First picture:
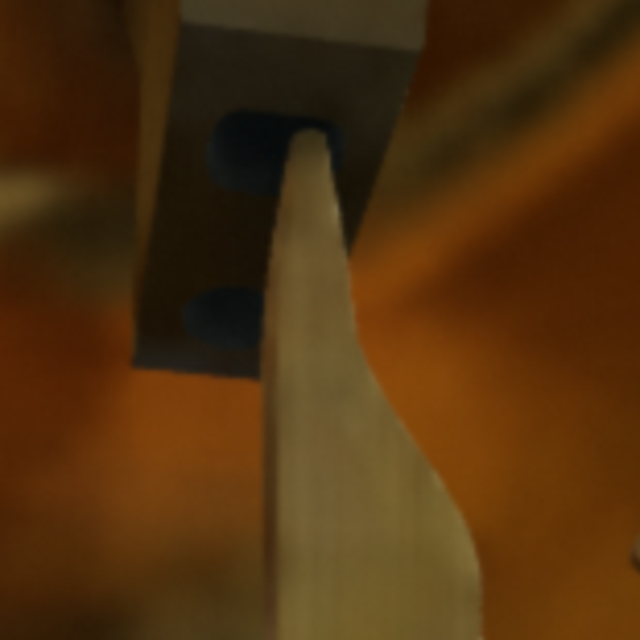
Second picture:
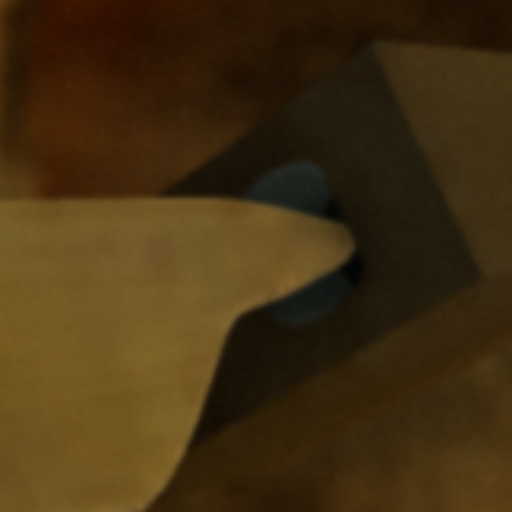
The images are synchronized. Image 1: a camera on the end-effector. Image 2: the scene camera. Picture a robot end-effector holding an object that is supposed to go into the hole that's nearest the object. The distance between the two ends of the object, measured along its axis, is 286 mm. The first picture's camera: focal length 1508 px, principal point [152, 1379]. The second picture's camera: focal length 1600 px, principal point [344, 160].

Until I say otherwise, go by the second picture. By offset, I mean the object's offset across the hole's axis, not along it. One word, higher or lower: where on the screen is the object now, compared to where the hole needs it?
lower
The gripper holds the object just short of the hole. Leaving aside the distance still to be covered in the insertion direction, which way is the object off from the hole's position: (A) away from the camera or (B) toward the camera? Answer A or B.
B
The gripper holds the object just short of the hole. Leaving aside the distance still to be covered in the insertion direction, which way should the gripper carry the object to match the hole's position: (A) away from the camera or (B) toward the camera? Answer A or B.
A
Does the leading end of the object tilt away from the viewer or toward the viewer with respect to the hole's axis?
away
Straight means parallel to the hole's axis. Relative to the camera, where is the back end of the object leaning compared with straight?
Toward the camera
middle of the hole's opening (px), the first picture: [274, 155]
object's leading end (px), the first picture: [306, 143]
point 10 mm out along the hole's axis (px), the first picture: [269, 257]
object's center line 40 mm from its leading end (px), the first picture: [308, 540]
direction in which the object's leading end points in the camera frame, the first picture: [-0.01, -1.00, -0.01]
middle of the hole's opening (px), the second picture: [295, 243]
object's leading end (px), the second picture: [331, 248]
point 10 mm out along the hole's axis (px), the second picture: [226, 249]
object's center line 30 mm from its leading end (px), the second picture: [130, 270]
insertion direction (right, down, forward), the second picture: [0.56, -0.01, 0.83]
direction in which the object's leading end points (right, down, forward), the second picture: [0.48, 0.00, 0.88]
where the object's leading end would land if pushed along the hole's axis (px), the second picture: [340, 248]
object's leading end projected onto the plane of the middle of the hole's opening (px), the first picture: [307, 129]
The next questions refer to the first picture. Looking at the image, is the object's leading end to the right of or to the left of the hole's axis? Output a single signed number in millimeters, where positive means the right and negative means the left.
3
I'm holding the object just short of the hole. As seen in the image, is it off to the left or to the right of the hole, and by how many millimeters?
To the right, 3 mm
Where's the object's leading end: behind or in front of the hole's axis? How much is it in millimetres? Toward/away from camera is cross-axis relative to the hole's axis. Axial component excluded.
in front, 4 mm
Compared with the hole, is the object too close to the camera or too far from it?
Too close
